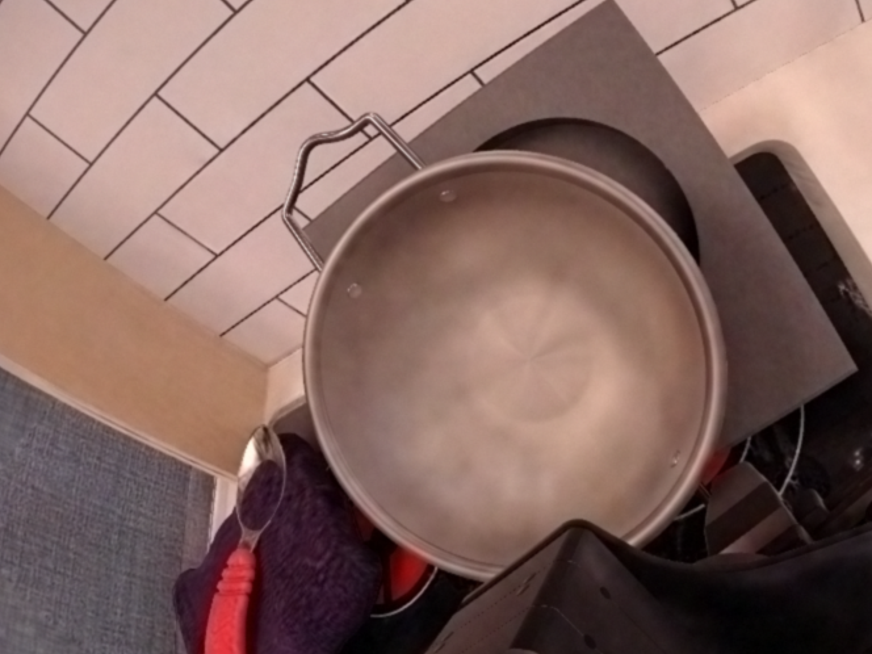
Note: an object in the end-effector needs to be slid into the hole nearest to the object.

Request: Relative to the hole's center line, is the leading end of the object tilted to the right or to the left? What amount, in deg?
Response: 1.3° left

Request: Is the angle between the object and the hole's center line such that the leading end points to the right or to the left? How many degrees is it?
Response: 1.3° left

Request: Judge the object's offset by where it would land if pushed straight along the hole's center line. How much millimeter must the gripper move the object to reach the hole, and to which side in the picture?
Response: 4.7 mm to the right

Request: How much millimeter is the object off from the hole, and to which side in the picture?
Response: 4.7 mm to the left

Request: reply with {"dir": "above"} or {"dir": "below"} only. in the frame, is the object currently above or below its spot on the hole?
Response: {"dir": "below"}

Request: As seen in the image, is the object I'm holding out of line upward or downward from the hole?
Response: downward

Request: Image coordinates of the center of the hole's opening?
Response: (556, 257)

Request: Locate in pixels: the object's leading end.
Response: (529, 359)

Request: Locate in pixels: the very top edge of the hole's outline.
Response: (556, 117)

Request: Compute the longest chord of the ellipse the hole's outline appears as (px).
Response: 280

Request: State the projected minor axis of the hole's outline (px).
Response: 272

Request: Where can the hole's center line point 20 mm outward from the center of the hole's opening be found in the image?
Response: (537, 258)

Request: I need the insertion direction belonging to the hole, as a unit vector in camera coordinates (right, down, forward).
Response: [0.25, -0.06, 0.97]

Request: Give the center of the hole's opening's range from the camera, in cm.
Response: 18.3 cm

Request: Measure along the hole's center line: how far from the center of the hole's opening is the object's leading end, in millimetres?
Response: Unclear from nearly end-on: probably 7 to 26 mm. A look from the side would settle it.

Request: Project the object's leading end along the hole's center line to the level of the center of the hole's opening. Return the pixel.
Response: (539, 353)

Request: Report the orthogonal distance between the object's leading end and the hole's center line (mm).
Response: 26.7
